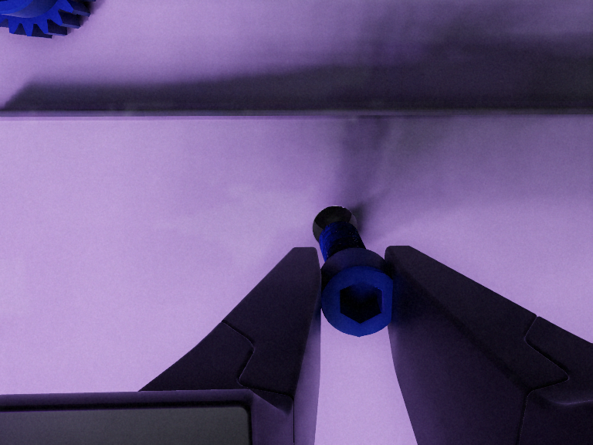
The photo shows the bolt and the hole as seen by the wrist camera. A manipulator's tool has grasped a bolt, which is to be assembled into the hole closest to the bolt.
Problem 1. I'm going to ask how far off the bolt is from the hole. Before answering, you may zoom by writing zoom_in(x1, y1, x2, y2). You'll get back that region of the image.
zoom_in(260, 180, 410, 330)
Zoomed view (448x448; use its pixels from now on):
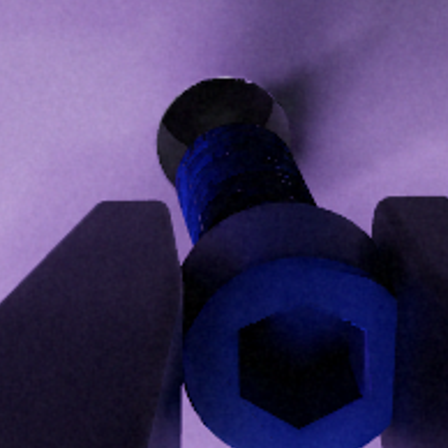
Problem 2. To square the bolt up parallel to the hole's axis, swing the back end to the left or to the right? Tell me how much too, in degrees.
1° left
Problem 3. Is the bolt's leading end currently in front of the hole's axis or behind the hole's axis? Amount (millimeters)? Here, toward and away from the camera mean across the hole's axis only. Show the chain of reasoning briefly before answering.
Leading end at (235, 177), hole at (224, 143)
Gap along the axis ≈ 1.2 mm
Pushed straight in, it lands at (234, 172)
Its miss has a component of 30.7 px away from the viewer
Scale that way ≈ 14.08 px/mm
Offset = 30.7 / 14.08 = 2.2 mm
Answer: 2.2 mm behind
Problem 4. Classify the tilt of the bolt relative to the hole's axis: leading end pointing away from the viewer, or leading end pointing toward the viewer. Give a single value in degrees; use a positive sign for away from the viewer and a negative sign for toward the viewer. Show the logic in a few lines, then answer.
If it were straight, the bolt would be seen about 16° from end-on
It's seen about 22° from end-on
Its back end leans 22 - 16 = 6° away from the viewer, so its leading end points toward the viewer
Answer: -6
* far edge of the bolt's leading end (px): (246, 232)
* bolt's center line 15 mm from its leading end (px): (256, 266)
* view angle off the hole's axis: 15°
